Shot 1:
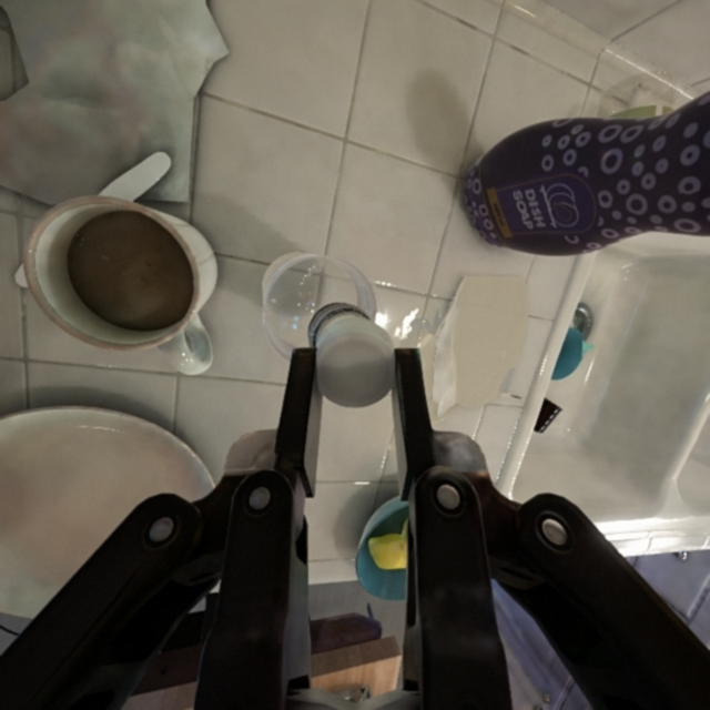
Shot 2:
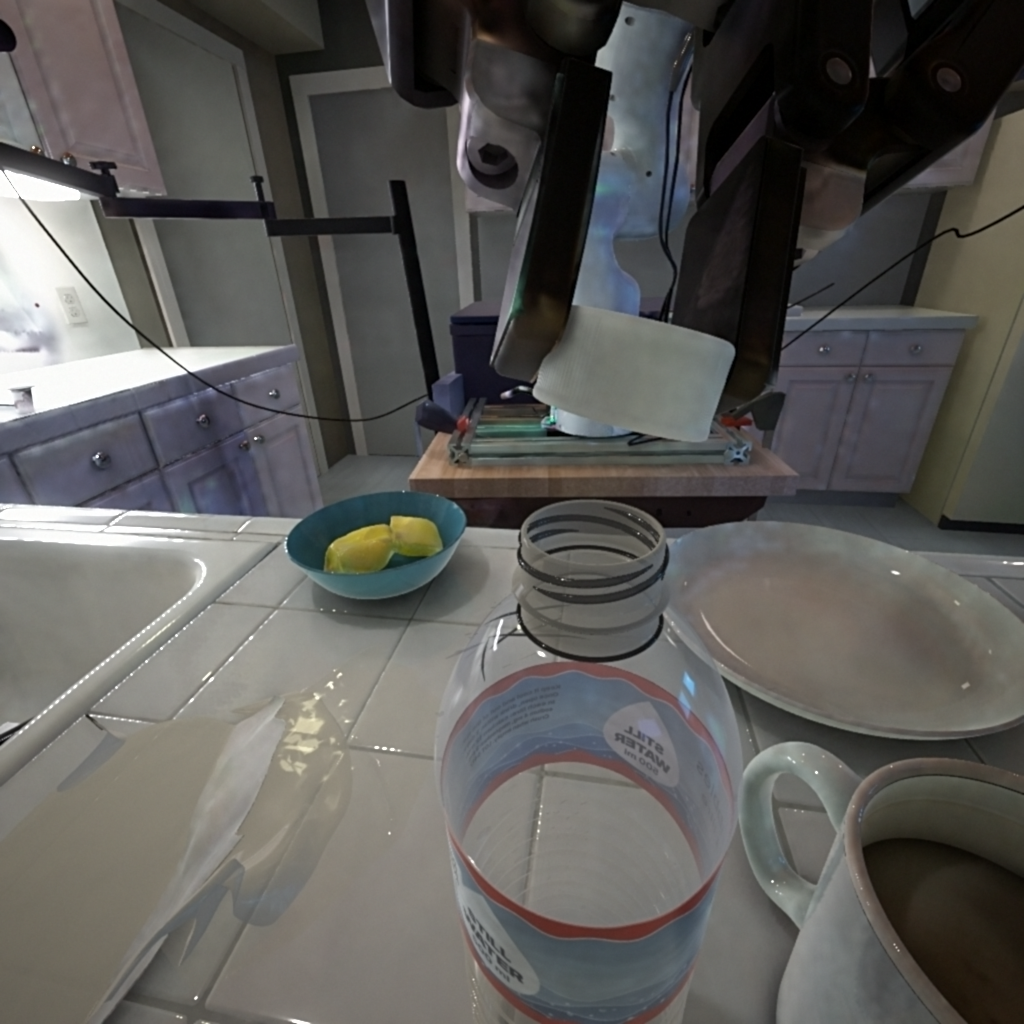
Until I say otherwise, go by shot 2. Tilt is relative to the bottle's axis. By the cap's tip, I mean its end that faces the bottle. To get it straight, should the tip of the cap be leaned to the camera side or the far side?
Lean it 9° to the far side.
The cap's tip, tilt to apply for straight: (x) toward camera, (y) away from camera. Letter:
y
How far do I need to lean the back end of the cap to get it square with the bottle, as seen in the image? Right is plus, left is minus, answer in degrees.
-13°
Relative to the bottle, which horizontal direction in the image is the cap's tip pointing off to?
Left
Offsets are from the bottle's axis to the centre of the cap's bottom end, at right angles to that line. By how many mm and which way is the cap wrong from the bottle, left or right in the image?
3 mm right
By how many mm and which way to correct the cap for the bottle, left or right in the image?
3 mm left
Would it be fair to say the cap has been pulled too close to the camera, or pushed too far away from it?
pulled
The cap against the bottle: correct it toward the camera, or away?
away
